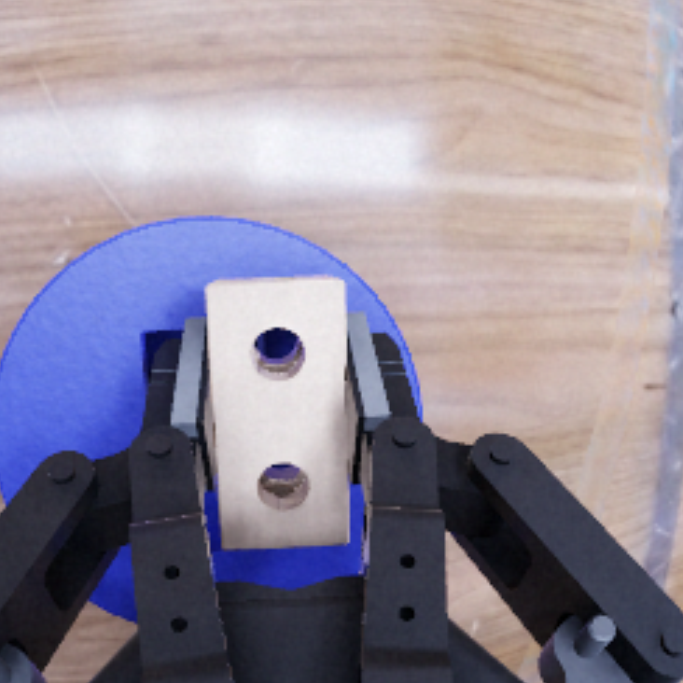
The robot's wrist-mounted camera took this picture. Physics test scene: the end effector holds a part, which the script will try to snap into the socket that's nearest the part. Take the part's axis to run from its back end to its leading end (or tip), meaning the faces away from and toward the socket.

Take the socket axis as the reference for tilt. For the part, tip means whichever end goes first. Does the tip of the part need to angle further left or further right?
Further left
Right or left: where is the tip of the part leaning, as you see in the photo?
right
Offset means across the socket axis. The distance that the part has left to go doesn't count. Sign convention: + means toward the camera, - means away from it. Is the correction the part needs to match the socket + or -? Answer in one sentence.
The correction is -.
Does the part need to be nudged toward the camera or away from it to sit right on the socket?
Away from it
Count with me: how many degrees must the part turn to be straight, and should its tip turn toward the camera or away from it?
3 degrees, toward the camera.
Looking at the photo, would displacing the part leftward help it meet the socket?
Yes
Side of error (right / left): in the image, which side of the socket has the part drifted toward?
Right
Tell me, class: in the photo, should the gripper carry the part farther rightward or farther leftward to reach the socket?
It should carry it farther leftward.
